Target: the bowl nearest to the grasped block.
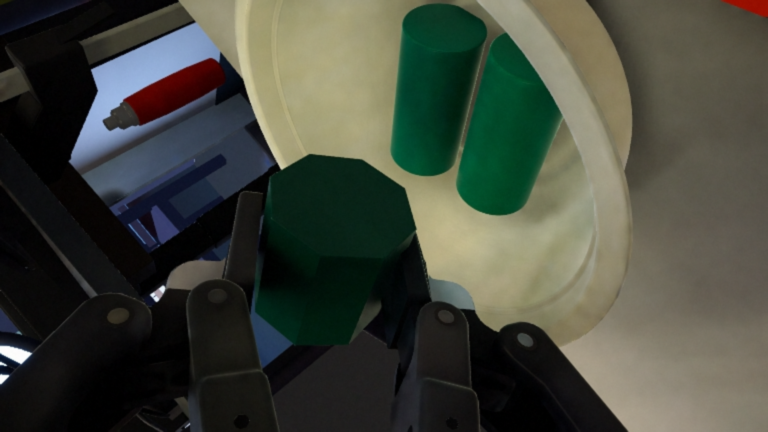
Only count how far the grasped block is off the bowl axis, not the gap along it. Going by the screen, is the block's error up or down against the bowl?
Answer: The error is down on the screen.
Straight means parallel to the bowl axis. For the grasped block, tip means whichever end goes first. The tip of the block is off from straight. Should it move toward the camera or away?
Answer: toward
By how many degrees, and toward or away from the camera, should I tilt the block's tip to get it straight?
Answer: 15.3 degrees, toward the camera.
